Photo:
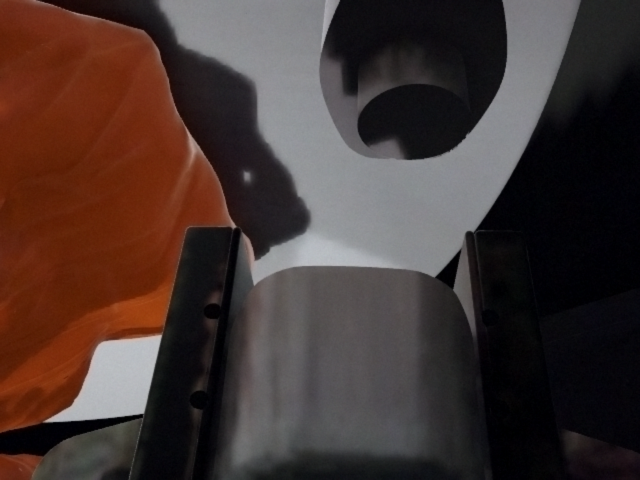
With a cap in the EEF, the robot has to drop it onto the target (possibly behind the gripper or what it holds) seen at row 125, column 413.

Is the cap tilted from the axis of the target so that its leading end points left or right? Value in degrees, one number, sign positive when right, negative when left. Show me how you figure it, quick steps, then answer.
Leading end at (349, 368)
10 mm back along its center line: (347, 444)
If it were straight, that would be at (347, 447)
The difference has a component of 0.7 px right
At about 8.36 px/mm, that's 0.7 / 8.36 = 0.1 mm
Its back end leans asin(0.1 / 10) = 1° that way, so its leading end points left
=> -1
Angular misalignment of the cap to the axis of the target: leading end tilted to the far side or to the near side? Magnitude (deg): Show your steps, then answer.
If it were straight, the cap would be seen about 68° from end-on
It's seen about 63° from end-on
Its back end leans 68 - 63 = 5° to the near side, so its leading end points to the far side
=> far side, 5°
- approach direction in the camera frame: [0.04, -0.84, 0.54]
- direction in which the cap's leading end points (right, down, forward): [0.04, -0.79, 0.61]
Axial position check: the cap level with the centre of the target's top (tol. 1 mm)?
no
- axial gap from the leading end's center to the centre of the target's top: 41.5 mm
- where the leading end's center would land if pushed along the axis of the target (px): (354, 126)
